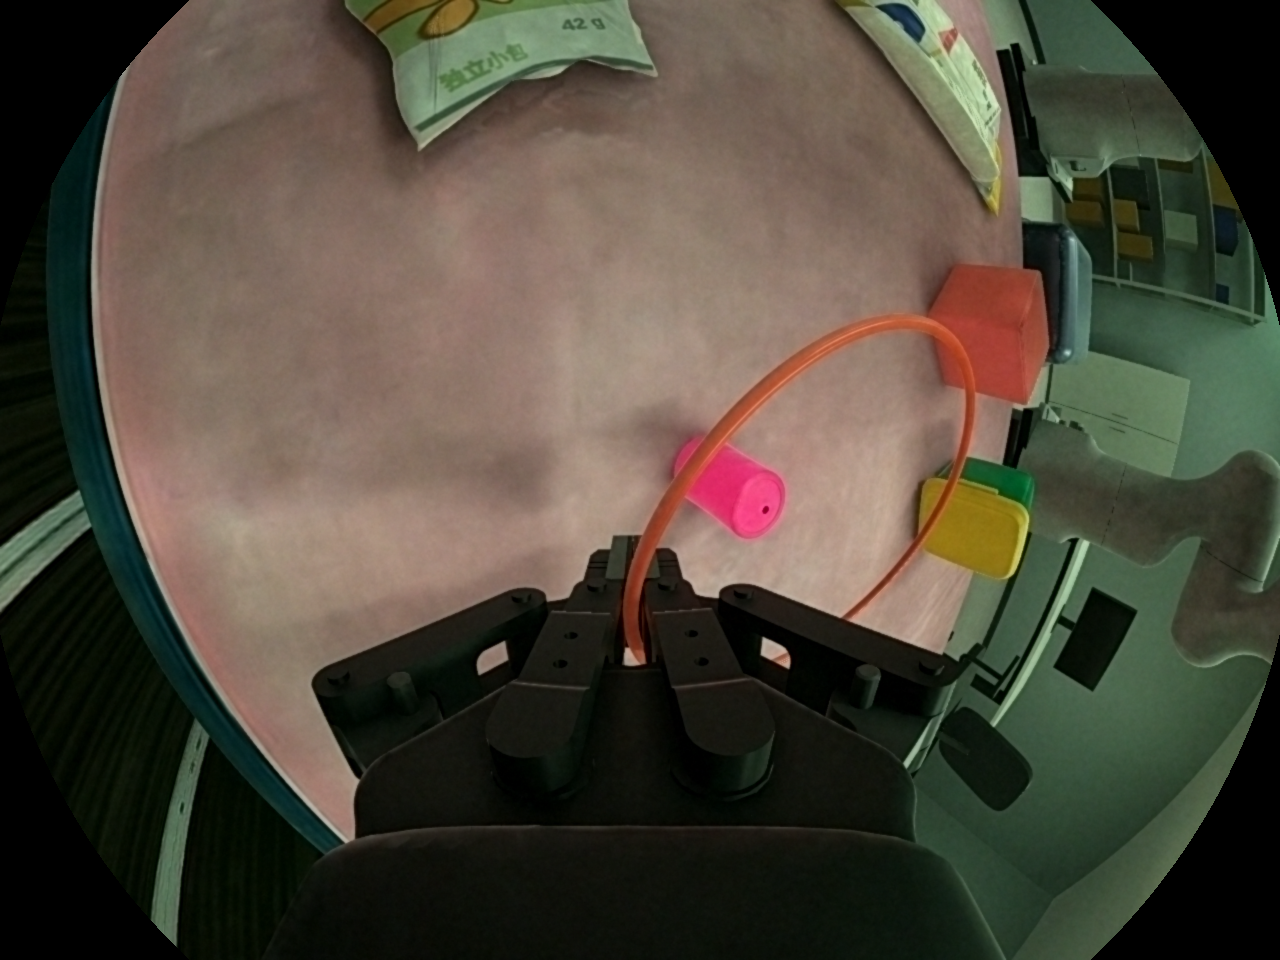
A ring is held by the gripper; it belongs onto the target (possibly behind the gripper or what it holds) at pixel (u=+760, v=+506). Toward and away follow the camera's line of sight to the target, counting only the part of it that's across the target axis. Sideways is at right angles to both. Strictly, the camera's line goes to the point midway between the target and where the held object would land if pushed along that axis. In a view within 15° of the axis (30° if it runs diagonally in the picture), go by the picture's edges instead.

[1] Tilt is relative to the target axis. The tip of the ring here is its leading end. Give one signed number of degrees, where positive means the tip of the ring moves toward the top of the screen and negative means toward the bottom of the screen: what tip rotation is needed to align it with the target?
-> -14

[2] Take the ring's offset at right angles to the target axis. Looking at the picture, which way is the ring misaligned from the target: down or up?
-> Up
